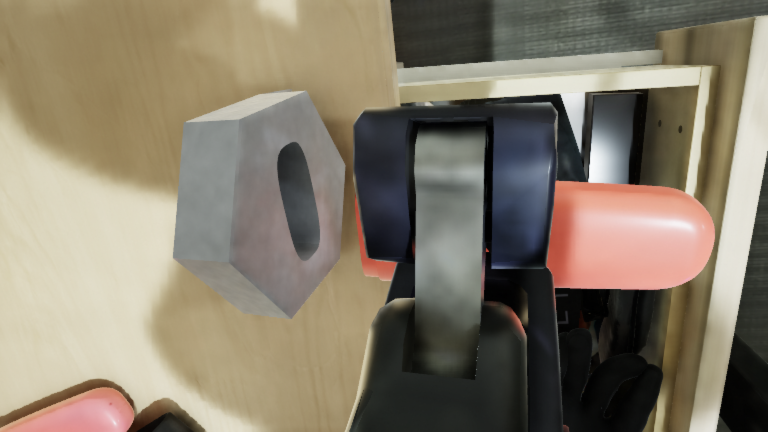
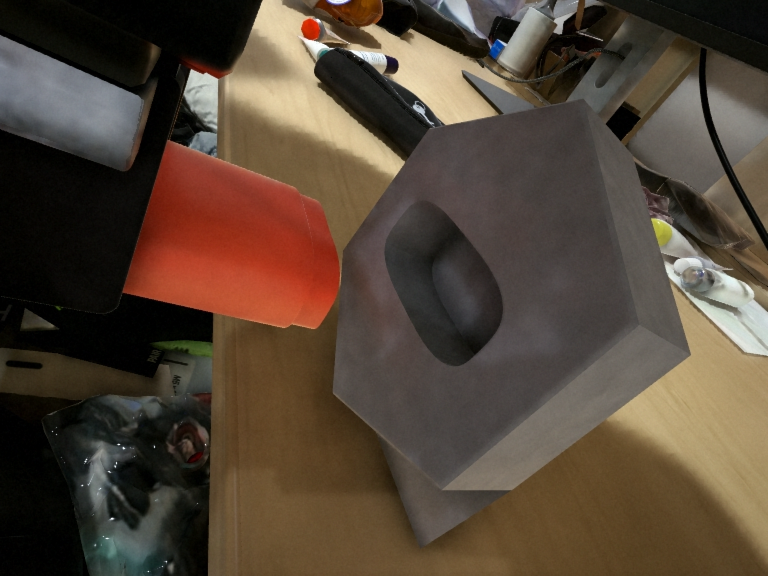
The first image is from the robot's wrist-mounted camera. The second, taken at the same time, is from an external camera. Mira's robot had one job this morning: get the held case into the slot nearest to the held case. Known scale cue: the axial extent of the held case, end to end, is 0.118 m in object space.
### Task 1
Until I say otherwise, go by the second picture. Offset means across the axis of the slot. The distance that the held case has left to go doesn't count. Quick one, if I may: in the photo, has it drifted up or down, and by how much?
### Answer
Down, 6.9 mm
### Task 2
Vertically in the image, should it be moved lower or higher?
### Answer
Higher
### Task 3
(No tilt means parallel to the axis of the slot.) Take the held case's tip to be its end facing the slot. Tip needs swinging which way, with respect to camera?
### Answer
Away from the camera.
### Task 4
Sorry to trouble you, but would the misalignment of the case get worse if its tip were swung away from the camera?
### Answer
No
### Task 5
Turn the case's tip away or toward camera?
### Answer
away
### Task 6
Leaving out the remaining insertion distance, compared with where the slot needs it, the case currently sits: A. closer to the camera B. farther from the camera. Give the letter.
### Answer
B
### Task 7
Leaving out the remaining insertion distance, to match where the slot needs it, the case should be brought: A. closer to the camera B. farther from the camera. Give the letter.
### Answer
A
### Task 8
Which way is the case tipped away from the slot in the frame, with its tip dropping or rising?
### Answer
rising
